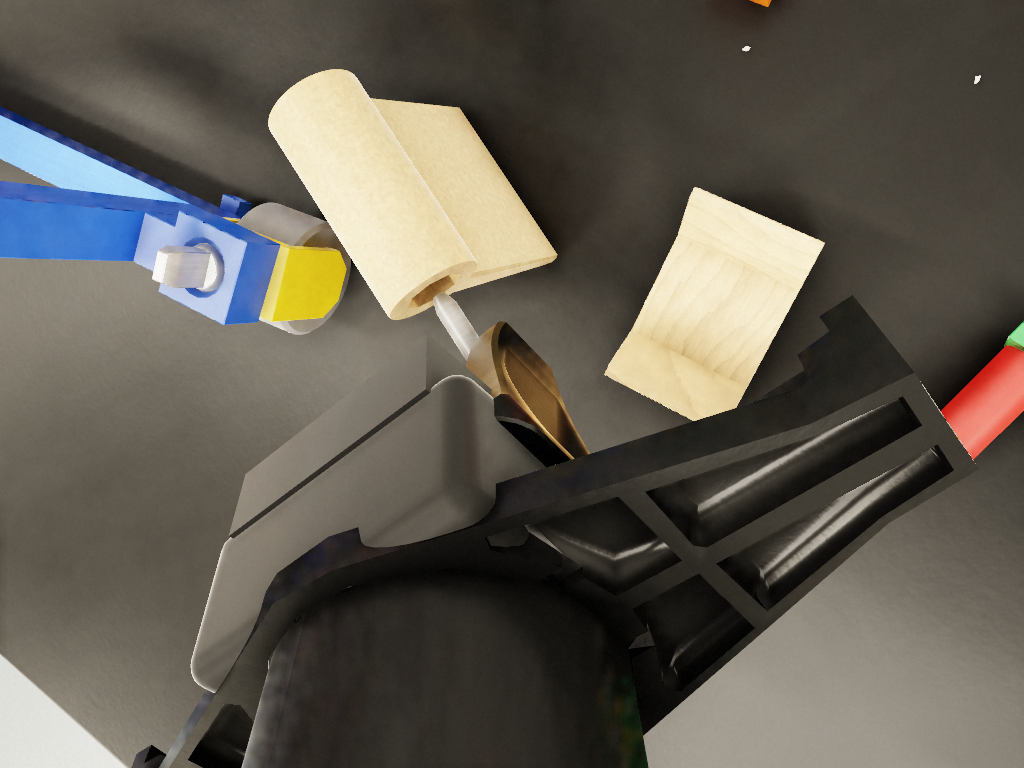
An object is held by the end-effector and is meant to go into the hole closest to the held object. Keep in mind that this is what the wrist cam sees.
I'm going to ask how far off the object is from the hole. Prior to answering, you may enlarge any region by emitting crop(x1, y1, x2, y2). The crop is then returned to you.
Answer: crop(360, 230, 480, 350)
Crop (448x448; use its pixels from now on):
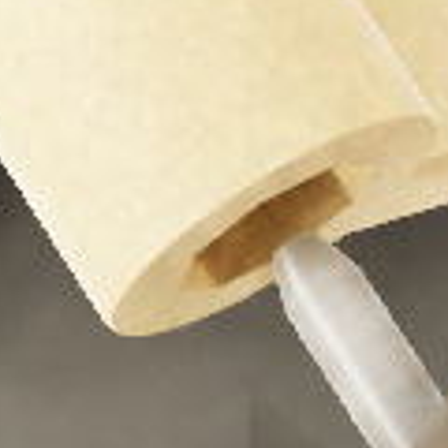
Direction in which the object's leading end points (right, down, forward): [-0.54, -0.84, 0.11]
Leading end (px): (293, 244)
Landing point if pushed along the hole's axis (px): (275, 216)
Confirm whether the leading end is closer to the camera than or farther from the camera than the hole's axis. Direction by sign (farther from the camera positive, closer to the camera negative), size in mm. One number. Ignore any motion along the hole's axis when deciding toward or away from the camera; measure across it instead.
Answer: -2.9
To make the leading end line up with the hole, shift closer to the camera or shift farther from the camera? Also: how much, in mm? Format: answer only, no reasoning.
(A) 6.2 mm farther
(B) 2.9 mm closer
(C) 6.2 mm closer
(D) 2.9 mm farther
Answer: D
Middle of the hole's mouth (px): (276, 228)
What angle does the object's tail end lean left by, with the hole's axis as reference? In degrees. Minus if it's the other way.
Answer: 0
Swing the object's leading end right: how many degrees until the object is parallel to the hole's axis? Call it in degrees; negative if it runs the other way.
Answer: 0
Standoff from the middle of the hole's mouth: 2.3 mm
